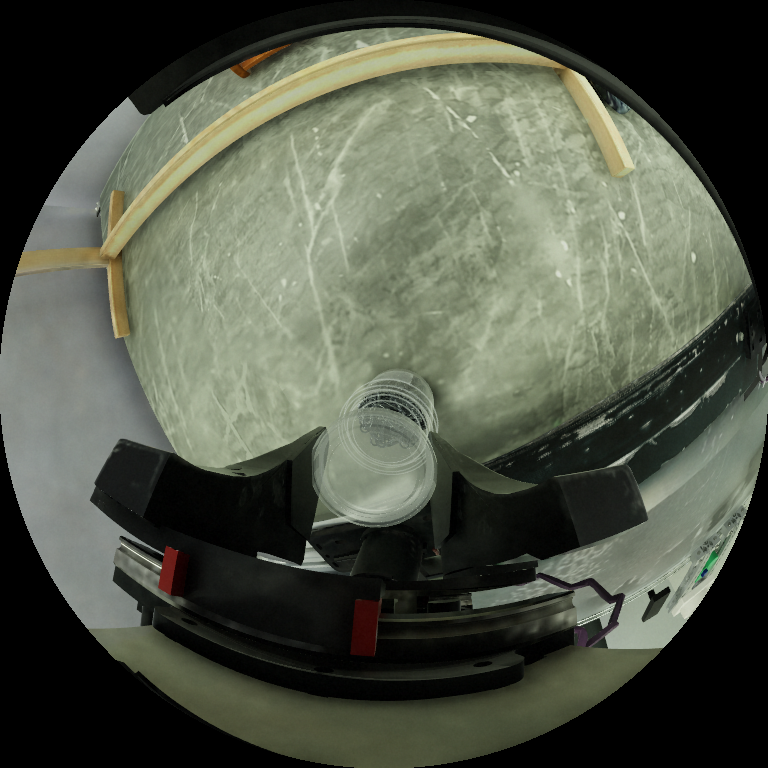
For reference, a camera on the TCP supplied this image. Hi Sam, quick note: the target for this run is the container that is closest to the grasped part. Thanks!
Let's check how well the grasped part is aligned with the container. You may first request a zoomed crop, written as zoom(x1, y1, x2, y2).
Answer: zoom(280, 330, 460, 510)
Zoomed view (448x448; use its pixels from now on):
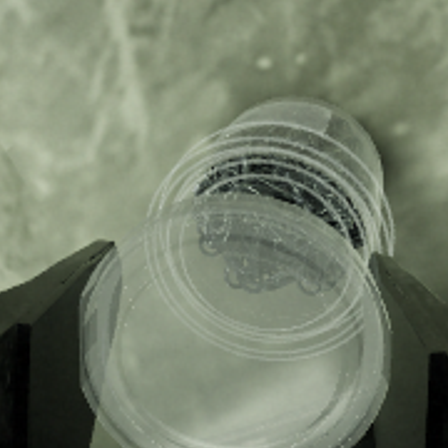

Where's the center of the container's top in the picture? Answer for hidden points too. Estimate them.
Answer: (263, 258)

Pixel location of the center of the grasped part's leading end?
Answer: (234, 337)

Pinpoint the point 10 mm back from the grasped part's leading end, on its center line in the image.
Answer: (230, 359)

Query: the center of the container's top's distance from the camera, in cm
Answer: 15.4 cm

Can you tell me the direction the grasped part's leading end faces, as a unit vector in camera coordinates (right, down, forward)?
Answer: [0.04, -0.11, 0.99]

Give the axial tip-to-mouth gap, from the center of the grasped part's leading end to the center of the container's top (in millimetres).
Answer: 28.9 mm

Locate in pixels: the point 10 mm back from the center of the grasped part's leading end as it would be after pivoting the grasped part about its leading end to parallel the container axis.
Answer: (222, 367)

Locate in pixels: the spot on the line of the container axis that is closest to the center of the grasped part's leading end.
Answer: (235, 326)

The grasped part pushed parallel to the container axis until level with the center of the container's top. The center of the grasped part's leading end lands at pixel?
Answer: (262, 269)

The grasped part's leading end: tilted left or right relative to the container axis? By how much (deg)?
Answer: left, 4.6°

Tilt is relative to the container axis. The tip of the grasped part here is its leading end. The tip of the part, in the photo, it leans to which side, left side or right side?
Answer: left

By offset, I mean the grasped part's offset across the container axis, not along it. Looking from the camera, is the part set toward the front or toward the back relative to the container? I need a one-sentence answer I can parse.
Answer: It is set toward the back.

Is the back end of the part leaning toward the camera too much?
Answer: Yes

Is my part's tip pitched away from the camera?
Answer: Yes.
